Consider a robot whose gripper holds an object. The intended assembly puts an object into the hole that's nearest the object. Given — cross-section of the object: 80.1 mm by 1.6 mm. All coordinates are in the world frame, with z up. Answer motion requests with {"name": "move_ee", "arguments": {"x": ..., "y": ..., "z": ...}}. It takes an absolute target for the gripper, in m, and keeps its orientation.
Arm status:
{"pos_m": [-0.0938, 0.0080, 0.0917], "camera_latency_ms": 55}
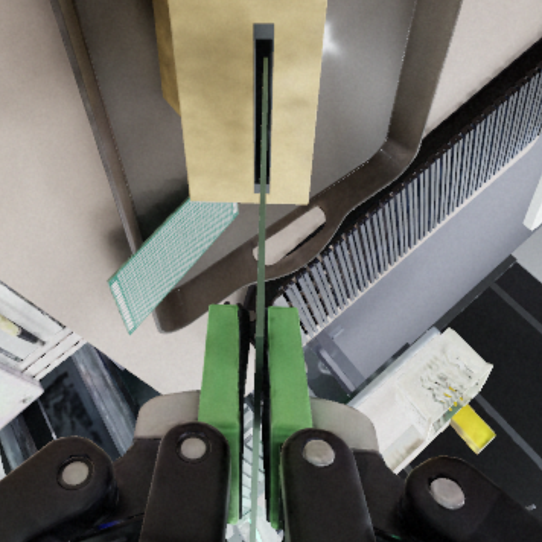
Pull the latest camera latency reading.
55 ms
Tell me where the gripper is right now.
[-0.0938, 0.0080, 0.0917]
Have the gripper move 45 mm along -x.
{"name": "move_ee", "arguments": {"x": -0.1388, "y": 0.0080, "z": 0.0917}}
